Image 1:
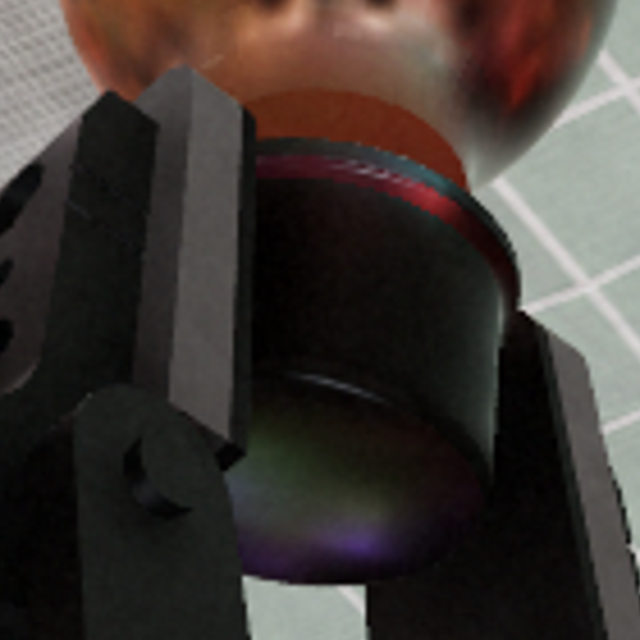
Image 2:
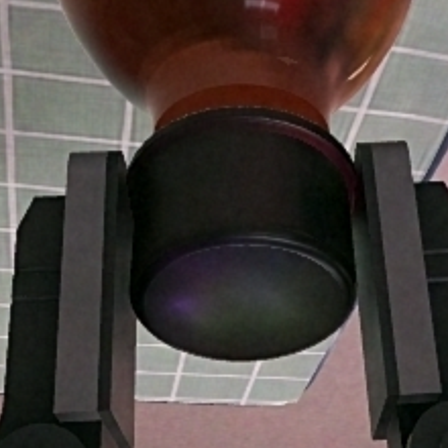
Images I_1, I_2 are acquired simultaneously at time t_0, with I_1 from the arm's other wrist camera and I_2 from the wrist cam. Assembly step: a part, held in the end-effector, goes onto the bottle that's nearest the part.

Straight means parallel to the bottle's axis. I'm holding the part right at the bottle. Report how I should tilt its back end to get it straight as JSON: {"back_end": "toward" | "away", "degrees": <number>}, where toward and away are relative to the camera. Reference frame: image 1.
{"back_end": "toward", "degrees": 5.9}

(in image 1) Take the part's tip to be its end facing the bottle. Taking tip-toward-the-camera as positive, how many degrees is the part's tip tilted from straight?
5.9 degrees

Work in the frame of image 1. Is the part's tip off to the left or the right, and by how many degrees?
The right, 4.5°

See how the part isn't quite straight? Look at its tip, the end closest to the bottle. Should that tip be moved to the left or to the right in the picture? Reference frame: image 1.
Left

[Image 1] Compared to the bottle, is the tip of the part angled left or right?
Right.
